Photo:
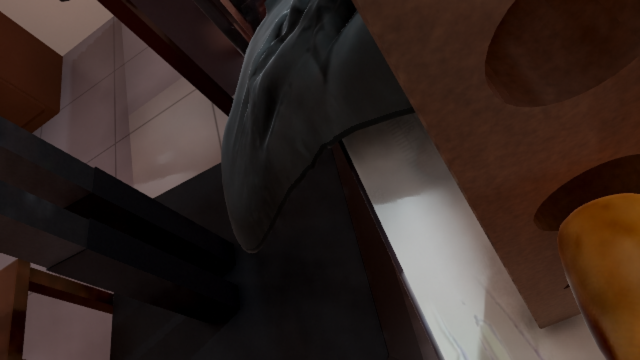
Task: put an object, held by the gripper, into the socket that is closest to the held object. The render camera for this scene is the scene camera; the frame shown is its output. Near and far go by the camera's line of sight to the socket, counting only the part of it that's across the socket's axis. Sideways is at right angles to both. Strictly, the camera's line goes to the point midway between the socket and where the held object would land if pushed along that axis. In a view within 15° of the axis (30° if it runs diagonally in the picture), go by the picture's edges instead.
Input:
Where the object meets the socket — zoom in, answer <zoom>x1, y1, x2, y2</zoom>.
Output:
<zoom>450, 130, 640, 320</zoom>
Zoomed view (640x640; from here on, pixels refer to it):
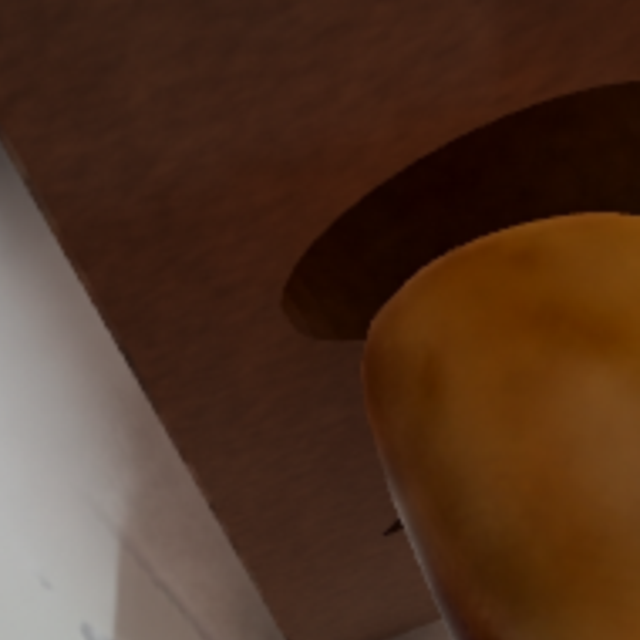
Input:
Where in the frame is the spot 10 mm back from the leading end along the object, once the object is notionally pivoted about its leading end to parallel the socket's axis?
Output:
(606, 378)
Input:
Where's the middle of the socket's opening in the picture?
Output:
(487, 223)
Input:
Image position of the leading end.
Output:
(517, 256)
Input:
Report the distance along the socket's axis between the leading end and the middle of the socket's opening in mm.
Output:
4.0 mm
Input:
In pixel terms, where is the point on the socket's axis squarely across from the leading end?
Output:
(520, 268)
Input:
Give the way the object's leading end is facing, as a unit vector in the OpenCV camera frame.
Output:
[-0.06, -0.84, 0.53]
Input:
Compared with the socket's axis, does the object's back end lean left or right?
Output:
left
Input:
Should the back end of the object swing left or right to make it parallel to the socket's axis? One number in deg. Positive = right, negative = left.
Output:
11
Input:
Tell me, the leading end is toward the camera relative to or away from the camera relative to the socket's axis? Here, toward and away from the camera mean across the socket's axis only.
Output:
toward
